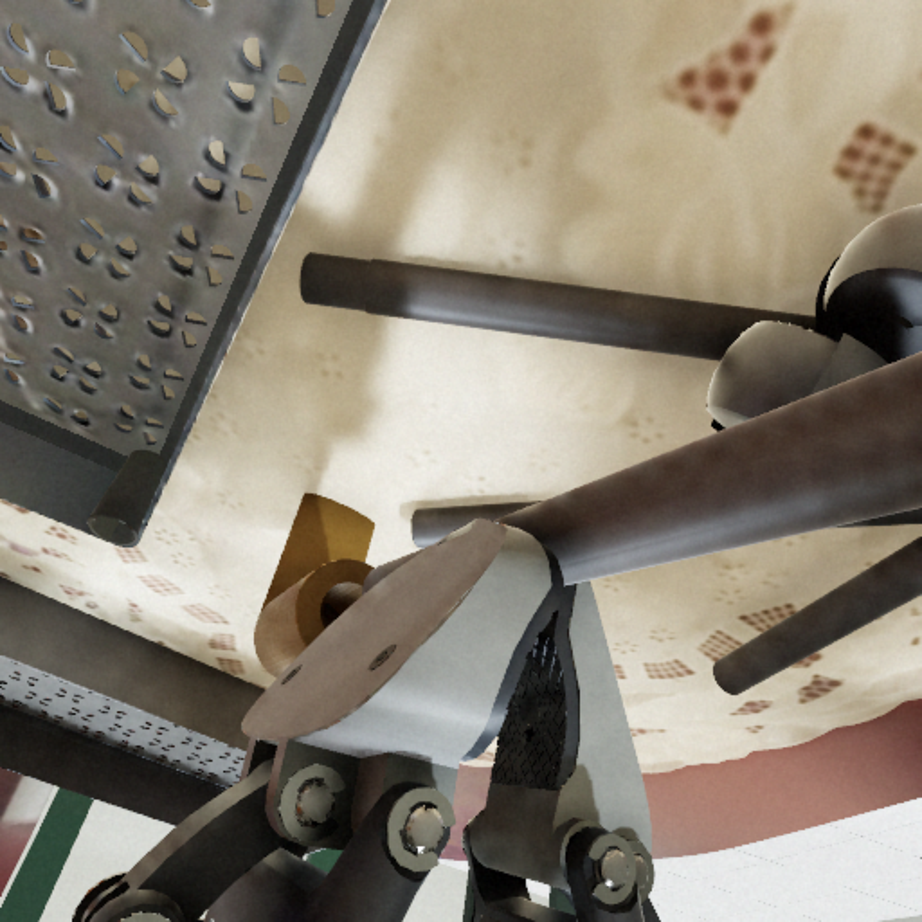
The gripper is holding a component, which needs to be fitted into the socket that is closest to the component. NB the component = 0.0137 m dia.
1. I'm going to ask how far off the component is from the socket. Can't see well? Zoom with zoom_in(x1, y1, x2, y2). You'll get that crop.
zoom_in(260, 510, 450, 700)
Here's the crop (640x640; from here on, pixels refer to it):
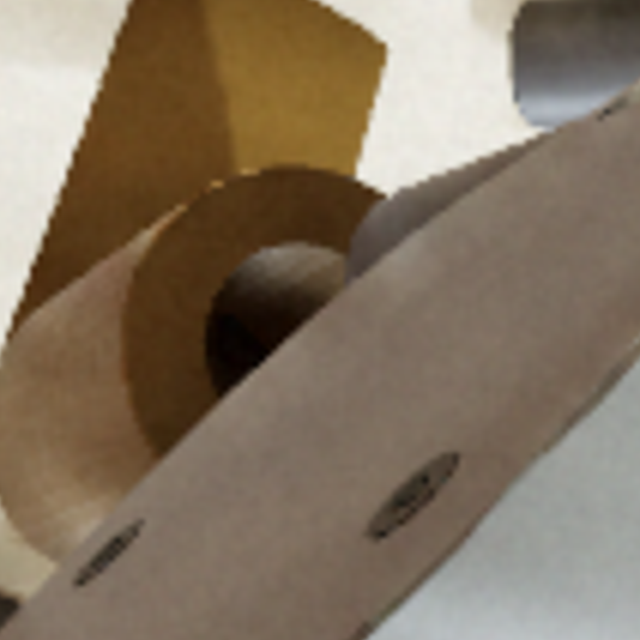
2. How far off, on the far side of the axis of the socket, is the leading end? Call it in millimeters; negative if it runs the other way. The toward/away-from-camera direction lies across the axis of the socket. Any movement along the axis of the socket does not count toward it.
1.6
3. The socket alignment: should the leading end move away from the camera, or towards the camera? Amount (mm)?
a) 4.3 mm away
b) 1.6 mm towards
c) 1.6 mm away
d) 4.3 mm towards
b
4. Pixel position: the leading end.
(435, 280)
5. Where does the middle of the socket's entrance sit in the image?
(302, 344)
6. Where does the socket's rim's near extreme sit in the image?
(213, 387)
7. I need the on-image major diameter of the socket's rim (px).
203 px
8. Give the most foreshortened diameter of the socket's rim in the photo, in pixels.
191 px
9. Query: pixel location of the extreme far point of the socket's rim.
(387, 302)
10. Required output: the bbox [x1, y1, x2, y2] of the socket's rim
[204, 244, 396, 446]
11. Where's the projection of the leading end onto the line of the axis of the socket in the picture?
(415, 288)
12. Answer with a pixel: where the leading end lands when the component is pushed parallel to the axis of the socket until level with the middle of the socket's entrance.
(320, 336)
